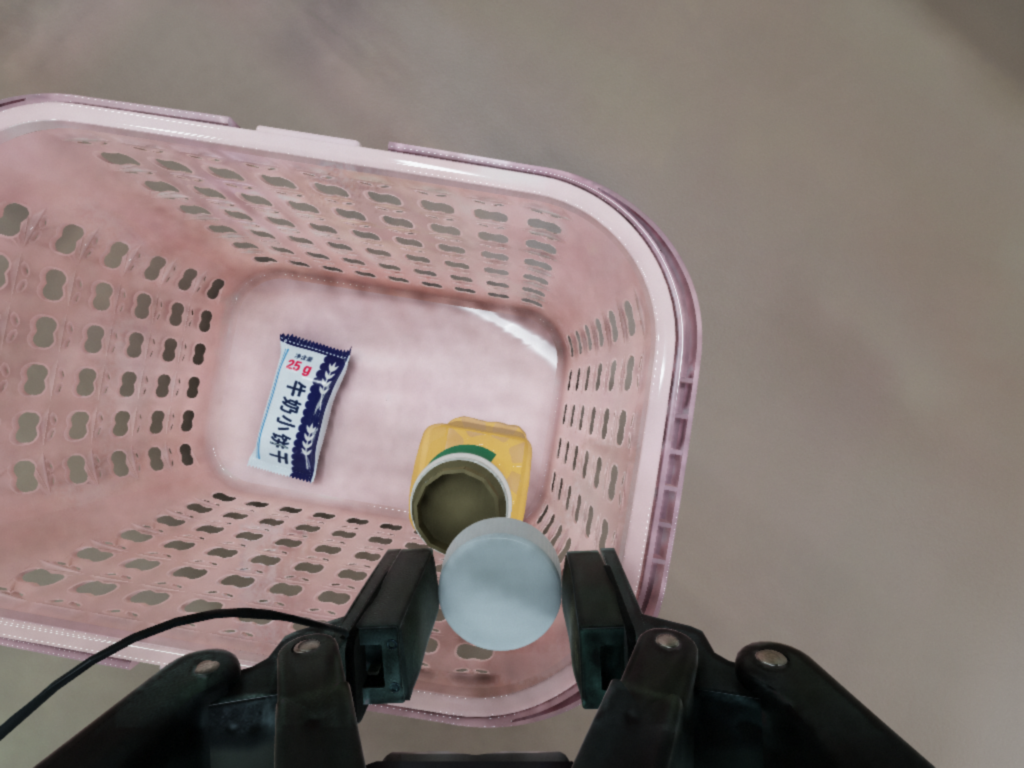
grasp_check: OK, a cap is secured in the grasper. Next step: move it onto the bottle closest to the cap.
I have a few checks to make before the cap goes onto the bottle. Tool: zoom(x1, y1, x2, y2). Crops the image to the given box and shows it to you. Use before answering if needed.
zoom(310, 430, 640, 760)
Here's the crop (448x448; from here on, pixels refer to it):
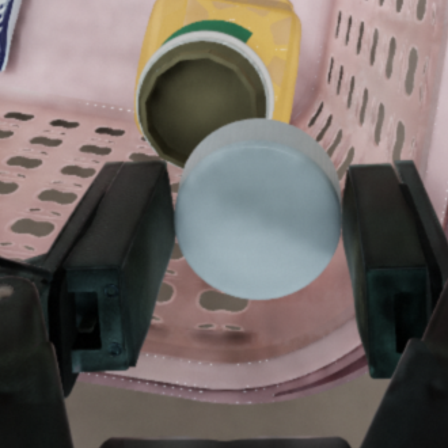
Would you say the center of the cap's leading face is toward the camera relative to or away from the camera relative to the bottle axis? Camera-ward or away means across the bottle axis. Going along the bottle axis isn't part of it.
Away
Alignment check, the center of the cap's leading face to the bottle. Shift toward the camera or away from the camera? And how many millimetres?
Toward, 8 mm
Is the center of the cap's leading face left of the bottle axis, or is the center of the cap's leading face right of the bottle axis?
Right
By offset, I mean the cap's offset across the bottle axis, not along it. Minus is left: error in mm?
21 mm
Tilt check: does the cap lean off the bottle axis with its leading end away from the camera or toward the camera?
Toward
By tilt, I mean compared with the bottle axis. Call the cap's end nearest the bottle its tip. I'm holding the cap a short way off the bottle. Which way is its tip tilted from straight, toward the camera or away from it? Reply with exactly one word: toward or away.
toward
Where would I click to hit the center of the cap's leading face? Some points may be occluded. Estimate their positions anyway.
x=259, y=195
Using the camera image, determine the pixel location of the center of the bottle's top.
x=198, y=111
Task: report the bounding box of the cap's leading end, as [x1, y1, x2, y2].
[179, 117, 340, 270]
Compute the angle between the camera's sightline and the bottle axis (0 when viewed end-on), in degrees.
14 degrees
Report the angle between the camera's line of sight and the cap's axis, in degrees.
28 degrees
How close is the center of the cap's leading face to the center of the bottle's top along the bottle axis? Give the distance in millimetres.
Unclear from nearly end-on: about 18 to 39 mm. A side view would help.
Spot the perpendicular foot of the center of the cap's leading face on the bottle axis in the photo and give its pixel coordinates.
x=185, y=136
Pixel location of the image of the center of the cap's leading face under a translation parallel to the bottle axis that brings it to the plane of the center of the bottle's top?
x=262, y=162
